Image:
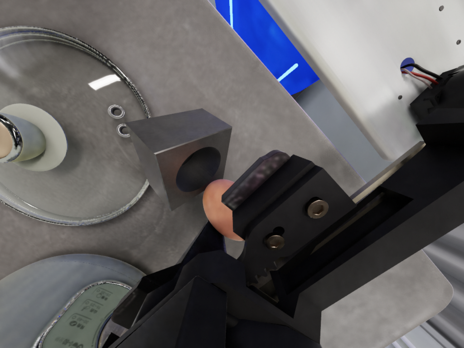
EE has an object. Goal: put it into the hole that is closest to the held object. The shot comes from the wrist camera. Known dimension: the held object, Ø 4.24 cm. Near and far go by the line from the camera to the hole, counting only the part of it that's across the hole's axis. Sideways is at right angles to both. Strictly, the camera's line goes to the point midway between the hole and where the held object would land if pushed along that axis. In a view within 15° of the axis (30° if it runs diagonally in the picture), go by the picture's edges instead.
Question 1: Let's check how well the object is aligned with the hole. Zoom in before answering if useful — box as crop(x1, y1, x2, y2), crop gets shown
crop(150, 140, 250, 240)
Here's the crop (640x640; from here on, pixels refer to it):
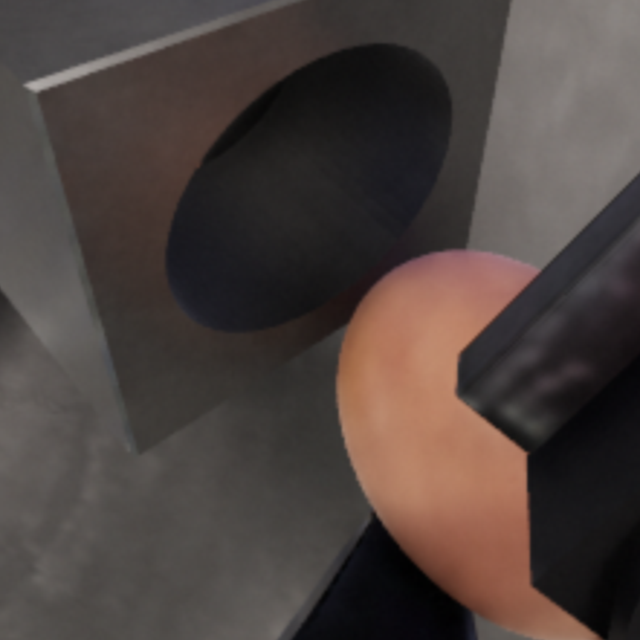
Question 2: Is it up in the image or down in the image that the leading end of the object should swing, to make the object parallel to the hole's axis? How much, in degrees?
8 deg down
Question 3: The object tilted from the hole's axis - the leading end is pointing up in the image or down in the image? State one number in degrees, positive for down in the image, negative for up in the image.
-8
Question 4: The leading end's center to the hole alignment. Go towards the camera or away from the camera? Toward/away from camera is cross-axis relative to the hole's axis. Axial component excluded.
Towards
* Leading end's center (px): (391, 282)
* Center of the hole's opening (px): (325, 196)
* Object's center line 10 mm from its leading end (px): (429, 330)
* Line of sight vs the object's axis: 66 deg
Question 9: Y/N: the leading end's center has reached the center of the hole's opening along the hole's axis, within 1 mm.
Yes
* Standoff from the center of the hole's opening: 1.0 mm
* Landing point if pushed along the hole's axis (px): (387, 278)
